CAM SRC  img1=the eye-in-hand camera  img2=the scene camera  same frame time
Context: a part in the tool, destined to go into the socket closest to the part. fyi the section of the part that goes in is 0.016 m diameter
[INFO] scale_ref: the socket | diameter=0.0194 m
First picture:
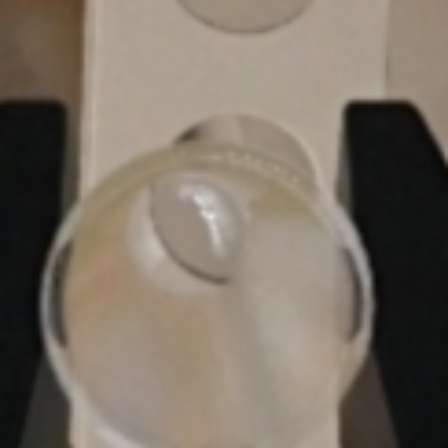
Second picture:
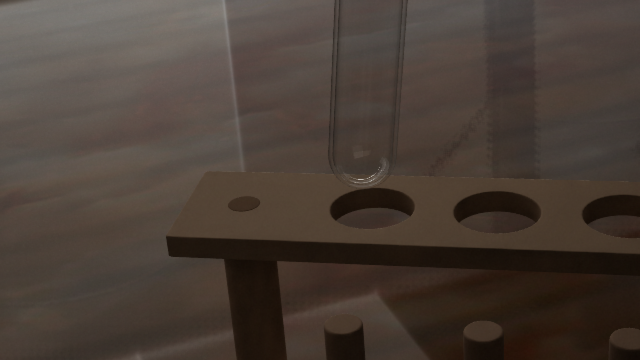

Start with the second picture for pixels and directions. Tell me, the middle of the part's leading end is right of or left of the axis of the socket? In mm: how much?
2.4 mm left
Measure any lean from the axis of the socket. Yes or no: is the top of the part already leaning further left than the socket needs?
no
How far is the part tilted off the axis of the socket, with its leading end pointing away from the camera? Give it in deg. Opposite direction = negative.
-1
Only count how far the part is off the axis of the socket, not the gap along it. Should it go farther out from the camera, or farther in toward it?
Farther in toward the camera, 6.1 mm.
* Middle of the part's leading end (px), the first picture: (189, 232)
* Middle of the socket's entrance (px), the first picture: (237, 199)
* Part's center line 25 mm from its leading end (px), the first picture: (190, 236)
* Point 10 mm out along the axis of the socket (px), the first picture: (242, 210)
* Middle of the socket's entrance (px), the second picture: (372, 207)
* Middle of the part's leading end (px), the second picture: (360, 185)
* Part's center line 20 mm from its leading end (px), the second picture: (365, 107)
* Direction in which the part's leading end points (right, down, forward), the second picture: [-0.04, 0.90, 0.44]
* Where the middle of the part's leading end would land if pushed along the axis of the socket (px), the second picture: (361, 196)
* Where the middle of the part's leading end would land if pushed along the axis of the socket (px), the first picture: (188, 229)
